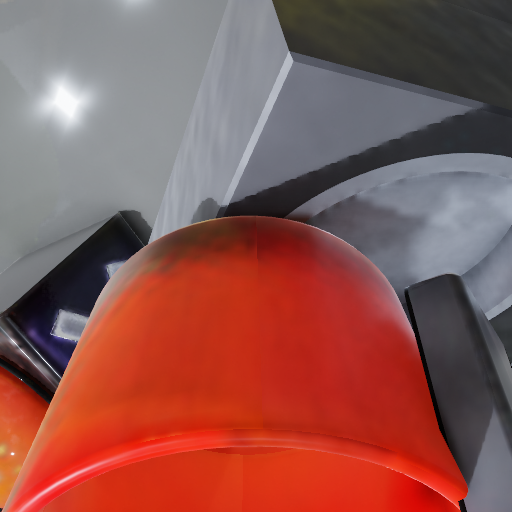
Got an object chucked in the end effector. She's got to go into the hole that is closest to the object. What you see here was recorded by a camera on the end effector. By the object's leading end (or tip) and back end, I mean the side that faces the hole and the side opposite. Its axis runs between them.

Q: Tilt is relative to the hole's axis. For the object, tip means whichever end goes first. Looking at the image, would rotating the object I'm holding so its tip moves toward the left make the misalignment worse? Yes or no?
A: No
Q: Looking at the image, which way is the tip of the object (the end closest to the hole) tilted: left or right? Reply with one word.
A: right
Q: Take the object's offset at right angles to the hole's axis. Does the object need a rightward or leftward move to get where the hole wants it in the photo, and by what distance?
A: Rightward, 29.2 mm
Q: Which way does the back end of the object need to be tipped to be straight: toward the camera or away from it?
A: The back end needs to be tipped away from the camera.
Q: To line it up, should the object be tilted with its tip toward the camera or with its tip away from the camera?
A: Tilt it 21.0° with its tip toward the camera.
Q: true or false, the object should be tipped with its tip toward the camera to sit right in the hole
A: true
